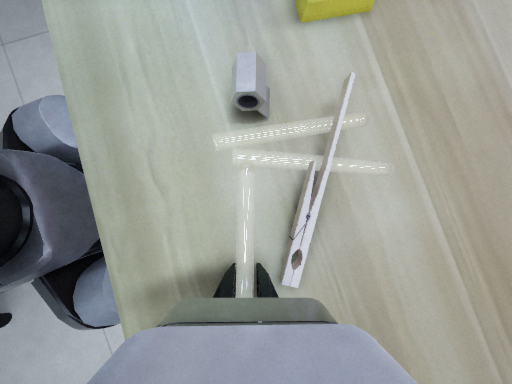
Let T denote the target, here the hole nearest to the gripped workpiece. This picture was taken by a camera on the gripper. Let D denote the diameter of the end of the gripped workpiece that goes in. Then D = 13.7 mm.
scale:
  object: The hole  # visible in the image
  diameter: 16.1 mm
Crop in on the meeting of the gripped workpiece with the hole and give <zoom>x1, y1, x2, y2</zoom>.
<zoom>160, 60, 360, 260</zoom>
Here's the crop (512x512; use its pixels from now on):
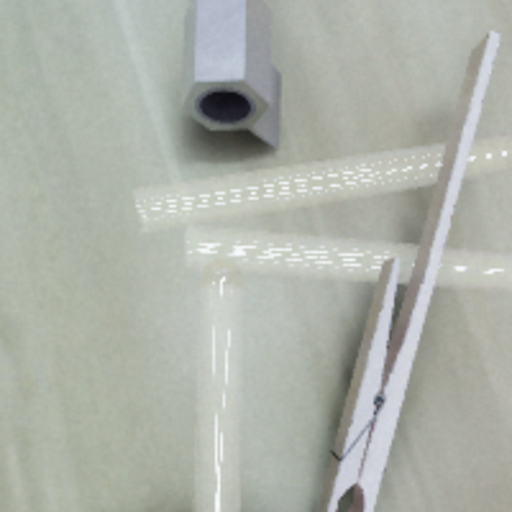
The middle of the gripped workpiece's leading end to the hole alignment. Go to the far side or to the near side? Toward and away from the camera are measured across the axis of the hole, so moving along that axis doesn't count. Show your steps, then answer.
Leading end at (222, 258), hole at (225, 107)
Gap along the axis ≈ 48.3 mm
Pushed straight in, it lands at (226, 111)
Its miss has a component of 4.1 px to the far side
Scale that way ≈ 1.91 px/mm
Offset = 4.1 / 1.91 = 2.1 mm
Answer: near side
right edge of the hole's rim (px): (250, 109)
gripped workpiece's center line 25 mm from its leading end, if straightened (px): (220, 338)
